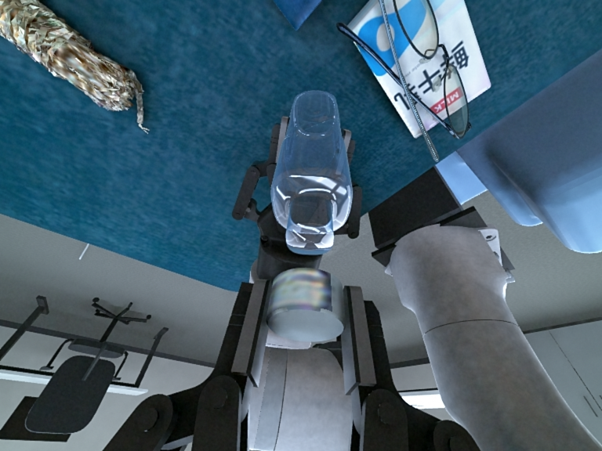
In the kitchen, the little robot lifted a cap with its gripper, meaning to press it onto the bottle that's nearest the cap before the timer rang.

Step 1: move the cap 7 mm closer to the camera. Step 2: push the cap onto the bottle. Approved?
Not yet. Tilt the cap's rear end 3.1 degrees farther from the camera, pivoting on its leading end. Then make that move, and guide it straight on.
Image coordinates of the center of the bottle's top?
x=309, y=240
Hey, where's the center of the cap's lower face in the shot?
x=307, y=288
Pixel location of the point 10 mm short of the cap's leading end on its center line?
x=306, y=309
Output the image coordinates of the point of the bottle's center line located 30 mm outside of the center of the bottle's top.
x=307, y=293
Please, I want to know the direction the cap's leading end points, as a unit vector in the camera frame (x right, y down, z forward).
[0.06, -0.69, 0.72]
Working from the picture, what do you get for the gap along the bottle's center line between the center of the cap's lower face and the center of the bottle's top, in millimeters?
24
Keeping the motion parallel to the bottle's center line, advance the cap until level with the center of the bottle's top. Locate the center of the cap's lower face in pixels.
x=309, y=248
